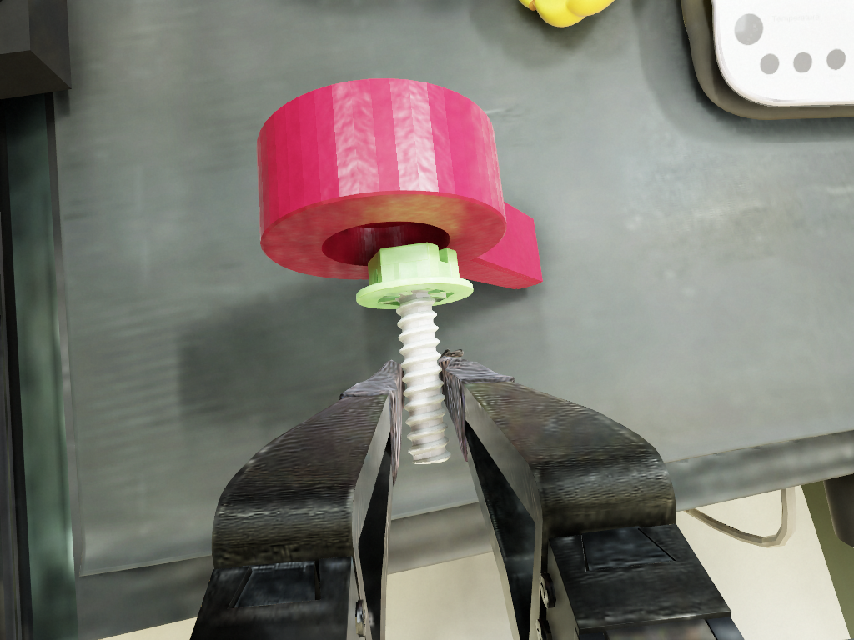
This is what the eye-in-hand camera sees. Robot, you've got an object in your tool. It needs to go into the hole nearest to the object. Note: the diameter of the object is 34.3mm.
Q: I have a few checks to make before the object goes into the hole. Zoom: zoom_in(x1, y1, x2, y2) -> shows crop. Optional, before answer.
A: zoom_in(120, 0, 550, 430)
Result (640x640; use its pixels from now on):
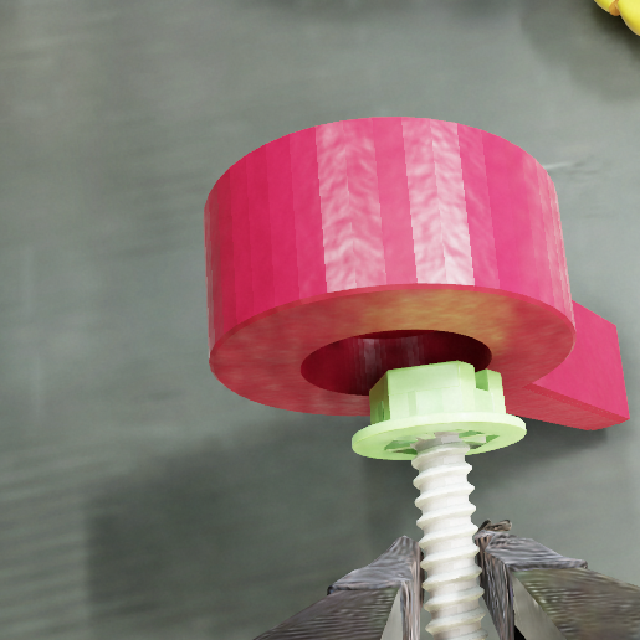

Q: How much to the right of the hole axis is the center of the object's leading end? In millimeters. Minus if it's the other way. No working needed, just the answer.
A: 6.9

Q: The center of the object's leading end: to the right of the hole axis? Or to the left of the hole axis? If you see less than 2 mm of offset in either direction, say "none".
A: right

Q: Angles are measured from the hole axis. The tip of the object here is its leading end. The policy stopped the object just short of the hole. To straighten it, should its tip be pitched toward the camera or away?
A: Its tip should be pitched away from the camera.

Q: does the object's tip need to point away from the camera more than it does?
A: yes

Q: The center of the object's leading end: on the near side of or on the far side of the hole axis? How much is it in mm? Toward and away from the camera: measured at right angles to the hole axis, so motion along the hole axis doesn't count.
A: far side, 2.8 mm

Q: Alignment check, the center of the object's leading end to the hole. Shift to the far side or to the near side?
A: near side

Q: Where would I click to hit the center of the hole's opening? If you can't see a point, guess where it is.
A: (397,366)

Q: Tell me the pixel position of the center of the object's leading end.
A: (433,381)

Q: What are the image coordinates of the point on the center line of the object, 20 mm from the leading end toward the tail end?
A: (442,479)

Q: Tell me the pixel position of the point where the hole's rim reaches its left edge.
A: (301,375)

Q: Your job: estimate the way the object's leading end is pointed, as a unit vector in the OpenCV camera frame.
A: [-0.09, -0.98, 0.15]

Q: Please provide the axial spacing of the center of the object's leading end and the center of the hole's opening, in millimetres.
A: 2.7 mm

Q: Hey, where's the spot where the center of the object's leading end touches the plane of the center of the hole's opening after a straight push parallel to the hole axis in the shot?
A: (432,368)

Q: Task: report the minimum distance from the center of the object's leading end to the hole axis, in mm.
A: 7.5 mm
